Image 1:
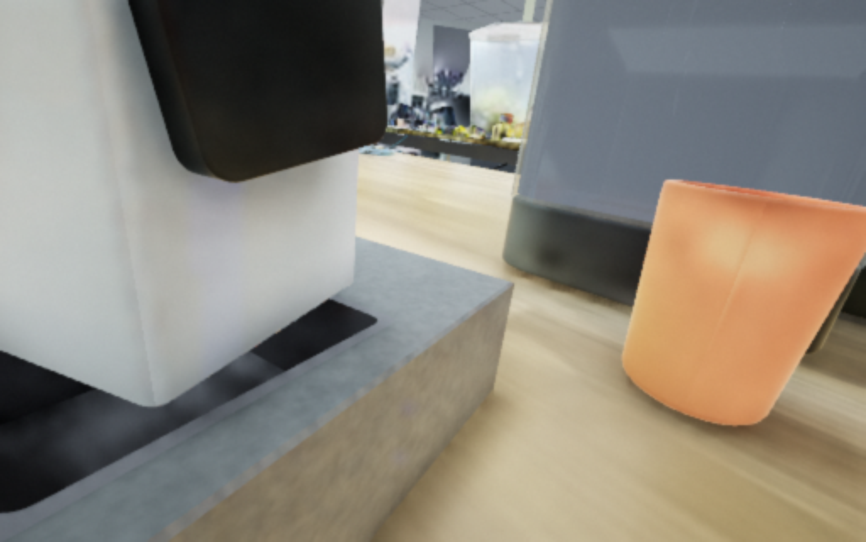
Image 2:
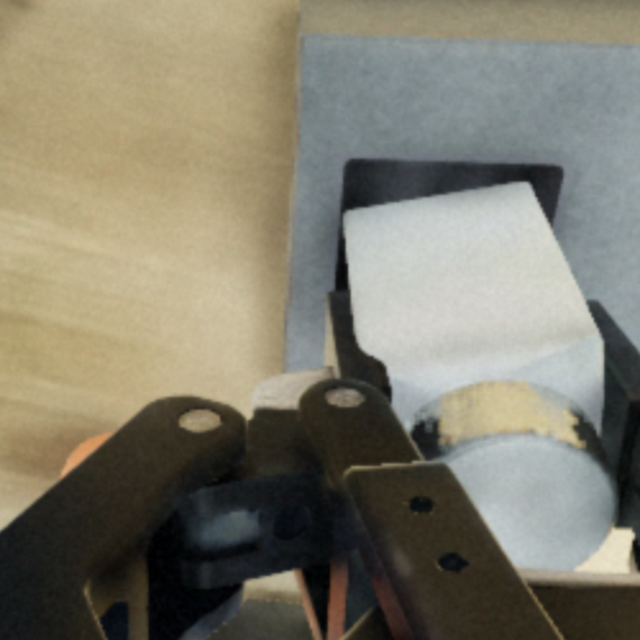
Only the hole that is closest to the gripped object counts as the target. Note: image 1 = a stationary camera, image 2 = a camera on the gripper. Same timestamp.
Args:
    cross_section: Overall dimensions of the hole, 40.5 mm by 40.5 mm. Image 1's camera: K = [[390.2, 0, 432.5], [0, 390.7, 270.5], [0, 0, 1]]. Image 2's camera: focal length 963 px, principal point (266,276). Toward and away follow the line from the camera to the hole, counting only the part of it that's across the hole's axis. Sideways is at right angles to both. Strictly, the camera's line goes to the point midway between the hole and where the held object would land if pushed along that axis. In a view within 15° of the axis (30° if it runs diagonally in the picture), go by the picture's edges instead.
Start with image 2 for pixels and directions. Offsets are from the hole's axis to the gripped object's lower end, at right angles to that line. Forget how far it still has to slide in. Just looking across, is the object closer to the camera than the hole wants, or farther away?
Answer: farther away

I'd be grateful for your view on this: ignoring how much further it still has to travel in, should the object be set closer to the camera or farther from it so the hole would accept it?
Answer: closer

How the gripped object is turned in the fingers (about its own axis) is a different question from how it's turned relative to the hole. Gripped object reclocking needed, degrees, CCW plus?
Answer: -12°

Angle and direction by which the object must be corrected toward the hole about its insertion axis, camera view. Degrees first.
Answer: 13° clockwise

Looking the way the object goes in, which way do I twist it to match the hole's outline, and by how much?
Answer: Clockwise, 13°

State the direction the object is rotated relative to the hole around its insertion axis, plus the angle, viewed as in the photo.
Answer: counterclockwise, 13°
